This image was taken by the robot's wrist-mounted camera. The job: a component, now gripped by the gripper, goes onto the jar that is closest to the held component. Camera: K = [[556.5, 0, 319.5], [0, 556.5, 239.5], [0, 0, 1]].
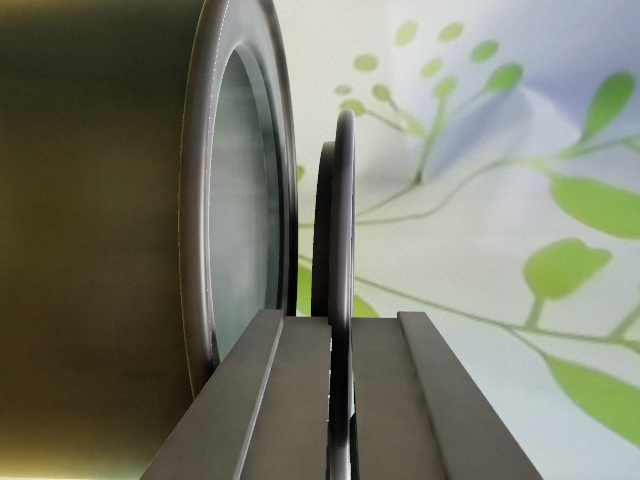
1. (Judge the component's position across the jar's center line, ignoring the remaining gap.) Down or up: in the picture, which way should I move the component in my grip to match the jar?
up
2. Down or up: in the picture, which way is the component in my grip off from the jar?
down
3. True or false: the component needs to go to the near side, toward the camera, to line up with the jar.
True
